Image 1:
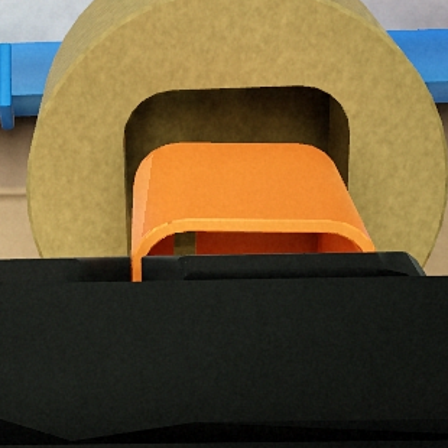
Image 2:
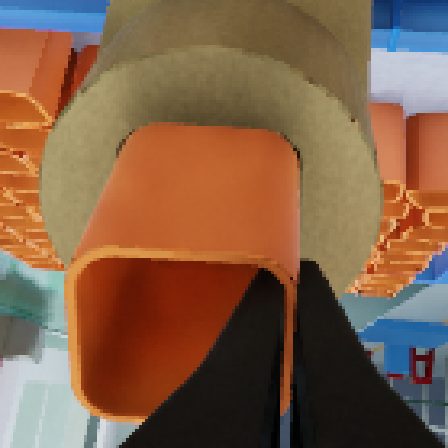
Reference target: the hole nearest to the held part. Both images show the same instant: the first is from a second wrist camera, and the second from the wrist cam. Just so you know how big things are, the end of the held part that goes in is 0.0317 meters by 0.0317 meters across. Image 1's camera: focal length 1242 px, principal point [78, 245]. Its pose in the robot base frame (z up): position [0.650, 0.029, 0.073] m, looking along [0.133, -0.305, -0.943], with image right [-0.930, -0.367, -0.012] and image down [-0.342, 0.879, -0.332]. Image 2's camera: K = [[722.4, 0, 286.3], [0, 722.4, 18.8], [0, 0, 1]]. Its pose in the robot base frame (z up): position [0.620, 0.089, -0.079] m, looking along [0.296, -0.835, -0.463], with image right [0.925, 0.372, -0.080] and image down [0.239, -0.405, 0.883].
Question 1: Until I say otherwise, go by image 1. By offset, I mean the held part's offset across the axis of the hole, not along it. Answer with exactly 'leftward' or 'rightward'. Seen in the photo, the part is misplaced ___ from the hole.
leftward

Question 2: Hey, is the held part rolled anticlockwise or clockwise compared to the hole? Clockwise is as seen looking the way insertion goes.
Clockwise

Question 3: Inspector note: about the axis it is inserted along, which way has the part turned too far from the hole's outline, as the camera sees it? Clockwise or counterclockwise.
clockwise

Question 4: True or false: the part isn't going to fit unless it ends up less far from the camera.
True

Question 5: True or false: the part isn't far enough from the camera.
False

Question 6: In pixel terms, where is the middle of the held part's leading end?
[233, 235]

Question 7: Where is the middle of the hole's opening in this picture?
[235, 195]

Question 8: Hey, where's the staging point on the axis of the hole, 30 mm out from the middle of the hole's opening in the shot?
[252, 272]

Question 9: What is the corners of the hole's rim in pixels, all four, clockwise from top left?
[121, 91], [351, 83], [343, 292], [128, 298]

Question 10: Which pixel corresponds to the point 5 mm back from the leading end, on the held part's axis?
[235, 247]

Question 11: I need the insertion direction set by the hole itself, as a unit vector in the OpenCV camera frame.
[0.04, -0.39, 0.92]

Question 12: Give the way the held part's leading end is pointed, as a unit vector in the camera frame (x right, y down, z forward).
[0.05, -0.38, 0.93]

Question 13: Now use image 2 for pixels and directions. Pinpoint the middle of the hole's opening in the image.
[209, 207]

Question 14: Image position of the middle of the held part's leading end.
[210, 197]

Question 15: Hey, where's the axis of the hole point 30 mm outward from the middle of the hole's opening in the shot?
[185, 322]

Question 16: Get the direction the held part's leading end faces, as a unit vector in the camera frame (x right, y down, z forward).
[0.02, -0.36, 0.93]

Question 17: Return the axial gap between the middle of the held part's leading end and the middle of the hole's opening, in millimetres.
4.1 mm

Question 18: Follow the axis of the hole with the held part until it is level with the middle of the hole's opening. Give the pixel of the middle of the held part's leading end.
[212, 184]

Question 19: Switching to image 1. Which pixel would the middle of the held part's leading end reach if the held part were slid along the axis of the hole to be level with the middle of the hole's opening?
[231, 225]
